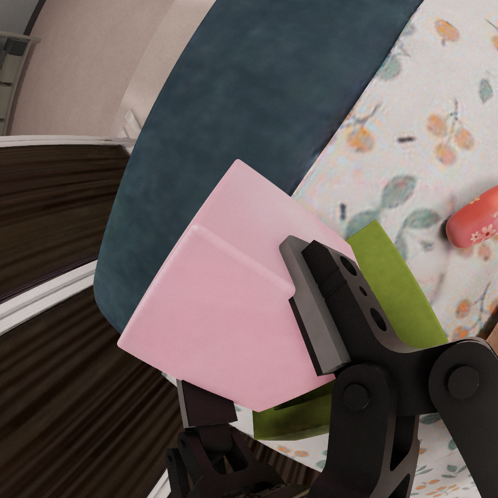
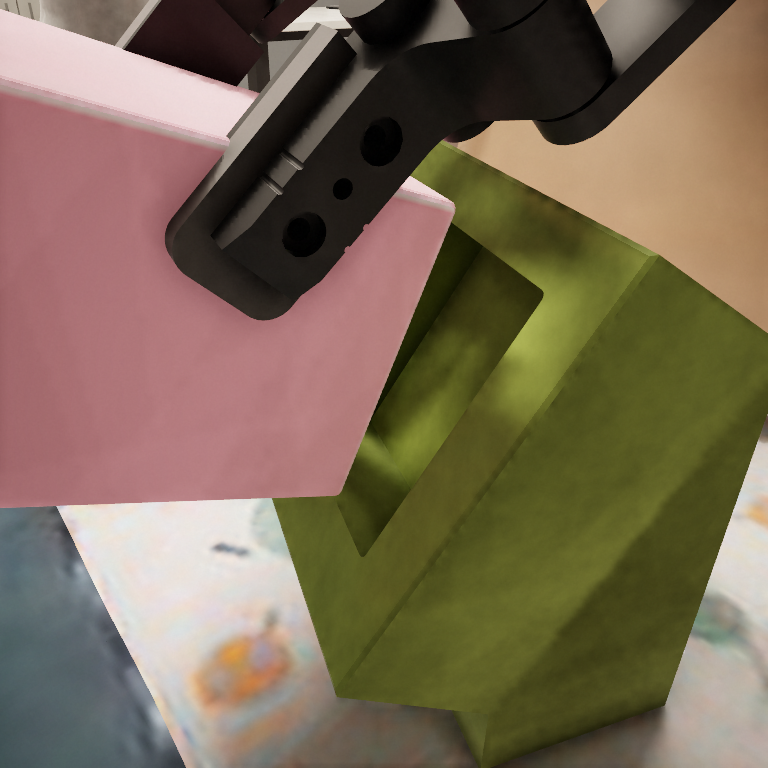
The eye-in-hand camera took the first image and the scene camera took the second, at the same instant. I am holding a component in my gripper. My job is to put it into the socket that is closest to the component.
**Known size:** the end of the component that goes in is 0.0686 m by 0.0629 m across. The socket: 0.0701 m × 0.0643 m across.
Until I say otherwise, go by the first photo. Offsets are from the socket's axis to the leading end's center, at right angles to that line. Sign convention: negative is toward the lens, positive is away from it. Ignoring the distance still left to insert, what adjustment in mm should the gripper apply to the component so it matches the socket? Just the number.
8
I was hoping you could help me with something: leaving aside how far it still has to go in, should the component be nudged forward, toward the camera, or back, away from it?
back
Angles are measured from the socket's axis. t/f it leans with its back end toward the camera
false
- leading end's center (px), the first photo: (309, 330)
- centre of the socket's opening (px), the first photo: (318, 337)
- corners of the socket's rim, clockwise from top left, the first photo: (264, 316), (355, 262), (398, 364), (273, 411)
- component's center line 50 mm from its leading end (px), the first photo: (216, 275)
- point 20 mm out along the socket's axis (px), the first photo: (297, 326)
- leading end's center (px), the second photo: (317, 287)
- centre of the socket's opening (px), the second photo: (386, 352)
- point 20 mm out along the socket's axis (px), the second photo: (313, 319)
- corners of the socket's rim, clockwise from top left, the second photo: (405, 188), (546, 293), (362, 560), (286, 389)
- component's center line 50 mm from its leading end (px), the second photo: (76, 251)
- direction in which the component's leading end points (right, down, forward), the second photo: [0.80, 0.05, 0.60]
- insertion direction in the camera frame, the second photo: [0.79, 0.33, 0.52]
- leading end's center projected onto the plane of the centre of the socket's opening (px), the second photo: (390, 321)
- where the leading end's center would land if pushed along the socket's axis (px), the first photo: (330, 342)
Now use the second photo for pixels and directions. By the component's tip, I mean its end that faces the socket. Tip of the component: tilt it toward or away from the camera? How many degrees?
Toward, 8°
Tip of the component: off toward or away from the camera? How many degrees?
Away, 8°
